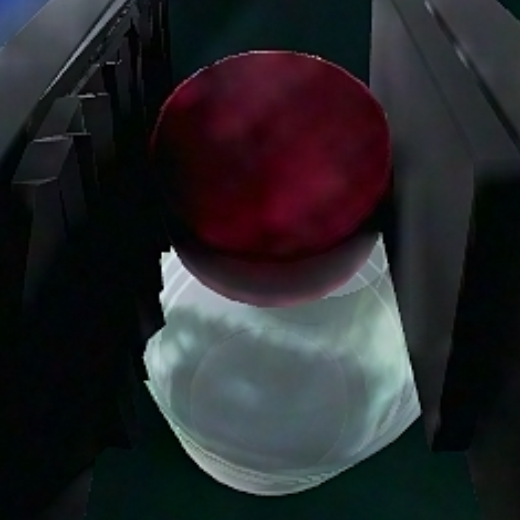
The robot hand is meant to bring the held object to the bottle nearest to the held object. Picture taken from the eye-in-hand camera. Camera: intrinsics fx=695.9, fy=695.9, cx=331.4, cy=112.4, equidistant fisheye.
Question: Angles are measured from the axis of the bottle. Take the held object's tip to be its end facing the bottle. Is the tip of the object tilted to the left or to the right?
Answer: The tip is tilted to the right.
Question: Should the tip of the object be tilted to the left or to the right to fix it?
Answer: The tip should be tilted to the left.
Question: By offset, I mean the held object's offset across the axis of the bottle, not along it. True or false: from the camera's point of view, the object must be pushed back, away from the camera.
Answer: True
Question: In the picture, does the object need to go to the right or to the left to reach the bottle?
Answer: It needs to go to the right.
